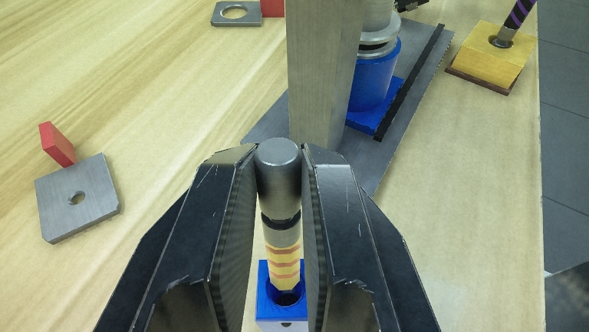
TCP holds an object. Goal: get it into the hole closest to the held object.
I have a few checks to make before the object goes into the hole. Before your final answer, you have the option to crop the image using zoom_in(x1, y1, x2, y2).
zoom_in(200, 190, 340, 330)
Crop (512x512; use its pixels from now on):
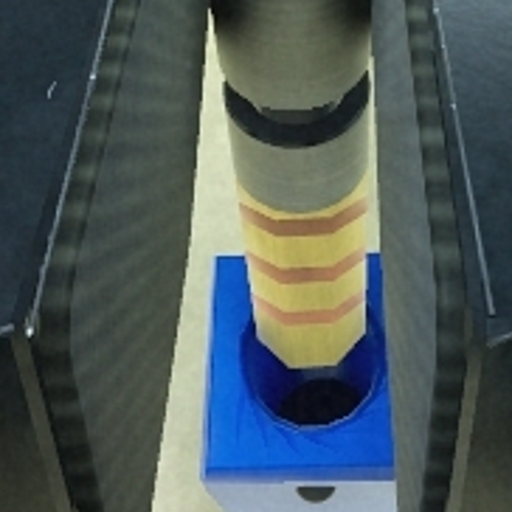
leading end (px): (310, 315)
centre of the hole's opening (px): (312, 354)
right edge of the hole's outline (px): (382, 354)
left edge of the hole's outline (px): (243, 354)
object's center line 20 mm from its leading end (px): (304, 218)
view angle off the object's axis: 25°
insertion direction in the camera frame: [0.01, 0.57, 0.82]
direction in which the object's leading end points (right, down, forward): [0.01, 0.71, 0.70]
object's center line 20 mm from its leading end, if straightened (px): (303, 255)
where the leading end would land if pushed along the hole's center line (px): (312, 325)
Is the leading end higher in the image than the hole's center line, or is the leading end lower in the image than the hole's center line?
higher
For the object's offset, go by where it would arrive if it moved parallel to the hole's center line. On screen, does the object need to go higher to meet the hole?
No
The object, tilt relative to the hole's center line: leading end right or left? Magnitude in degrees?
0°
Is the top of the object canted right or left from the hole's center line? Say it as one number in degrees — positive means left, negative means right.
0
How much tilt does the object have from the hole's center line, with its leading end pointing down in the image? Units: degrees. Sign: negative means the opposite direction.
+10
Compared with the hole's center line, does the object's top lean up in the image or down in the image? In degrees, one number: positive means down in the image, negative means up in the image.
-10
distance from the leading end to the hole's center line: 0.003 m
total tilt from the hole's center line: 10°
